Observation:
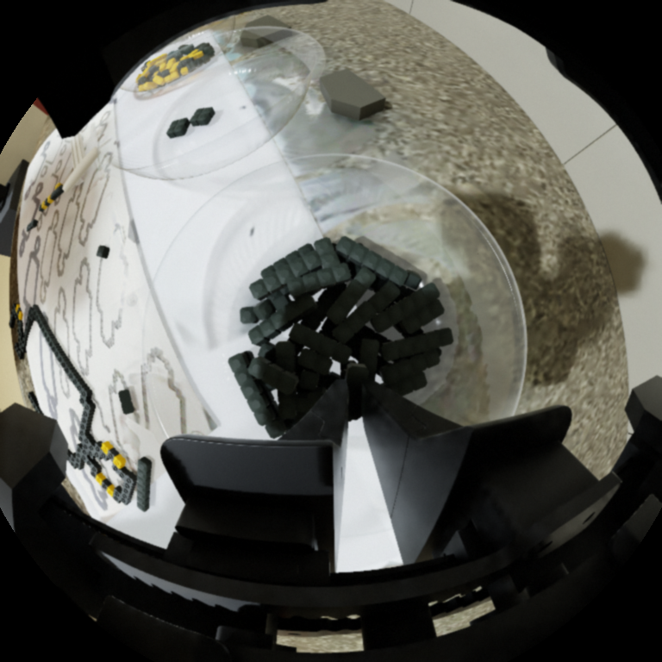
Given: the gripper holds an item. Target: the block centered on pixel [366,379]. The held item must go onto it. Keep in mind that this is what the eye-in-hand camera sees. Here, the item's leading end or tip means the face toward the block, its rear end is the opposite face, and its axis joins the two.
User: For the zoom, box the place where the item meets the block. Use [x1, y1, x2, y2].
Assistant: [250, 270, 430, 450]
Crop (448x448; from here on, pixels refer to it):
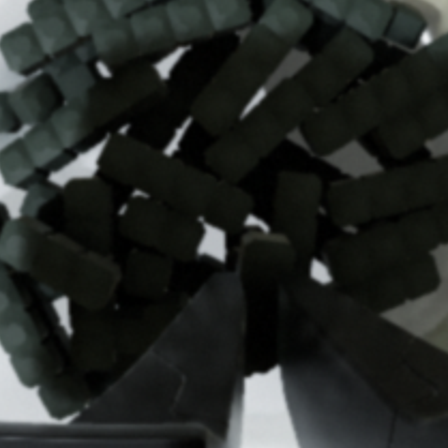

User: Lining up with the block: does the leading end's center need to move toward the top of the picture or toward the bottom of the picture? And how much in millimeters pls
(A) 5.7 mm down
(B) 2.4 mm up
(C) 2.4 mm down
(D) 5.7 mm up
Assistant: B

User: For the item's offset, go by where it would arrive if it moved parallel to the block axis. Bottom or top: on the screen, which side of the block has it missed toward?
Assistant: bottom

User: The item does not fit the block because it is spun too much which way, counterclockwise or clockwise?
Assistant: clockwise

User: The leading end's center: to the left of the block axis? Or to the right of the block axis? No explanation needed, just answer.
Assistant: Left

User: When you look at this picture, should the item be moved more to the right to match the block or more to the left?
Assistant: right

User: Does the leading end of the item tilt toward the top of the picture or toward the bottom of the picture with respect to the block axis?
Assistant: Up

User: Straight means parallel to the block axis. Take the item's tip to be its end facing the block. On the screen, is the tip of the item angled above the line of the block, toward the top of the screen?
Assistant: Yes
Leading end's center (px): x=255, y=297
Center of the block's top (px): x=289, y=272
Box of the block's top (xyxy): [254, 170, 324, 368]
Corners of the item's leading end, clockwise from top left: x=242, y=229, x=291, y=235, x=267, y=360, x=220, y=355
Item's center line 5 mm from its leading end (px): x=259, y=306

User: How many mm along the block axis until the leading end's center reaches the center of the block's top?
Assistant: Unclear when looking along the axis: roughly 9 to 22 mm. A look from the side would help.
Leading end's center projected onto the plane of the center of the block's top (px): x=251, y=285
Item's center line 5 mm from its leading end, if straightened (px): x=258, y=303
